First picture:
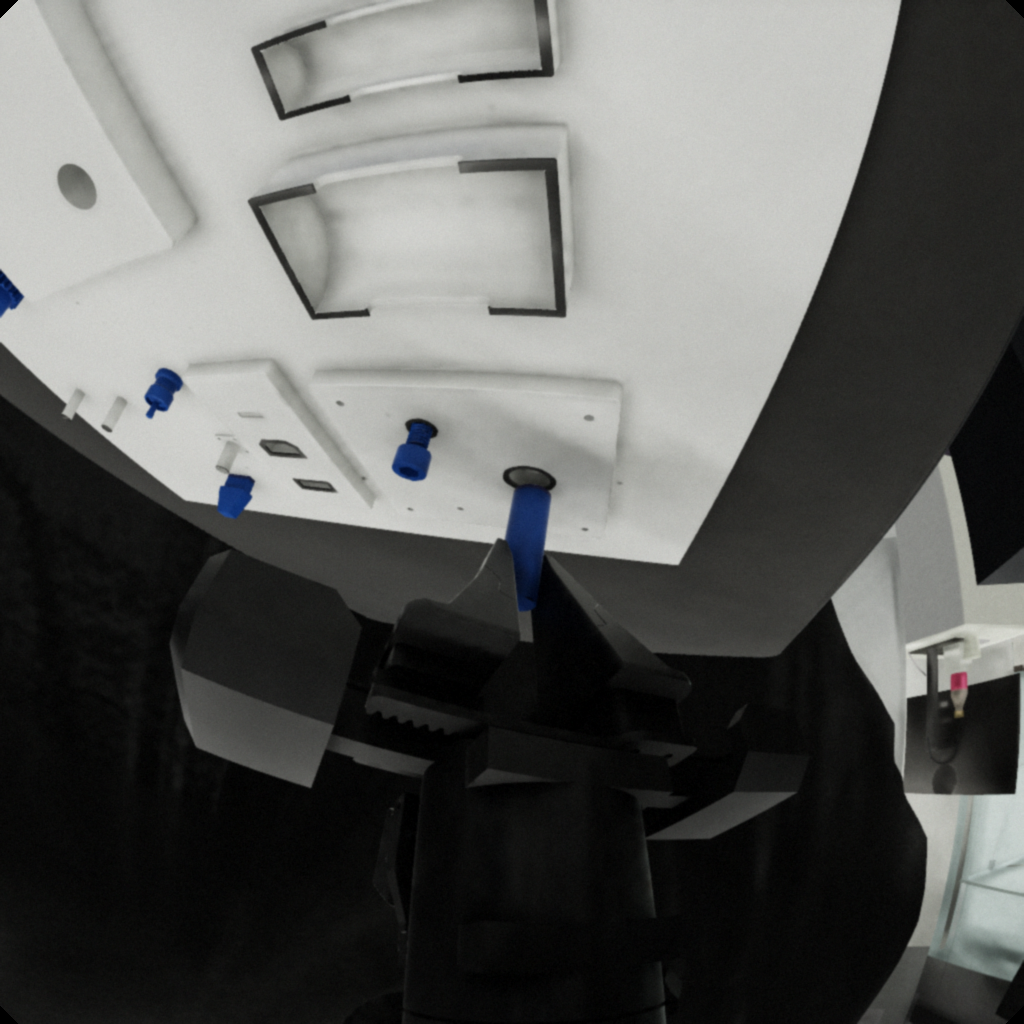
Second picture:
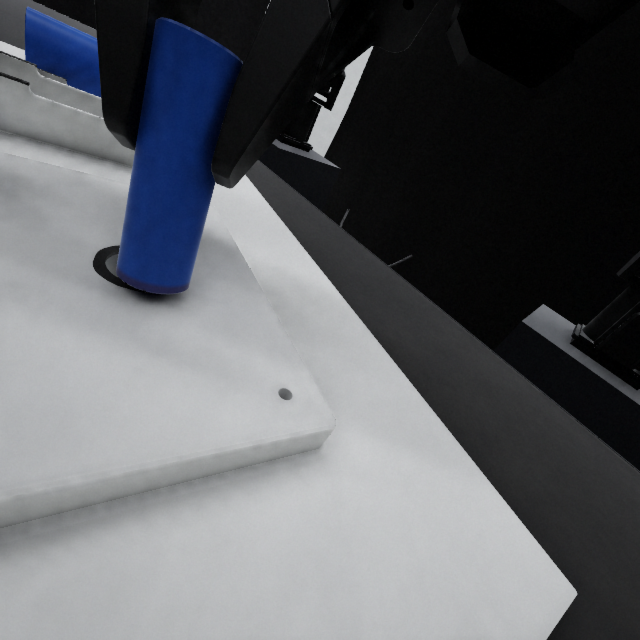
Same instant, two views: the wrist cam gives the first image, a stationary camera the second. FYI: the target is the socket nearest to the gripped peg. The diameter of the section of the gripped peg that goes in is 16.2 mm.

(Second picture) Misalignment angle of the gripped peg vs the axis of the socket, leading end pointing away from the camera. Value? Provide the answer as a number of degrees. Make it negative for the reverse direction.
-9

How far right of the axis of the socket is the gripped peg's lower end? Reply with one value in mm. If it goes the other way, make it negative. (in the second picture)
+2.7

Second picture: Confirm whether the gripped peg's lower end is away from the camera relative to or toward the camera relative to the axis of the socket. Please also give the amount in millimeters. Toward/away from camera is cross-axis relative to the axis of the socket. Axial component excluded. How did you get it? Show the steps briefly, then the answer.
The second picture: leading end at (154, 279), socket at (143, 267)
The first picture: leading end at (532, 494), socket at (529, 479)
Let g be the gap along the axis, d the offset away from the second picture's camera, and s the offset to the right in the second picture
s ≈ 2.7 mm
In the second picture it looks -2.3 mm out along the axis: 0.85 g + 0.53 d - 0.01 s = -2.3
In the first picture it looks 5.9 mm out along the axis: 0.88 g - 0.47 d + 0.02 s = 5.9
Solving: g = 2.3 mm, d = -8.0 mm
Answer: toward, 8.0 mm
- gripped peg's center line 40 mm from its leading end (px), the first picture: (518, 579)
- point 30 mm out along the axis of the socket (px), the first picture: (516, 548)
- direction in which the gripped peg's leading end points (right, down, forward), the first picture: [0.16, -0.82, 0.55]
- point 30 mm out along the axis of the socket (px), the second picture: (165, 152)
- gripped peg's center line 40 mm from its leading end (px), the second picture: (191, 100)
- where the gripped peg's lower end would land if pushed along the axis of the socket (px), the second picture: (152, 287)
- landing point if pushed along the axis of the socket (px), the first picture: (533, 489)

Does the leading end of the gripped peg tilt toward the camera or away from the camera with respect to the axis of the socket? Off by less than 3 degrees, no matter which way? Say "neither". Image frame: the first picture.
away

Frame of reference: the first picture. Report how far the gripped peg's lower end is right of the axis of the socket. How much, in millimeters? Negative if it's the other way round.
+2.4
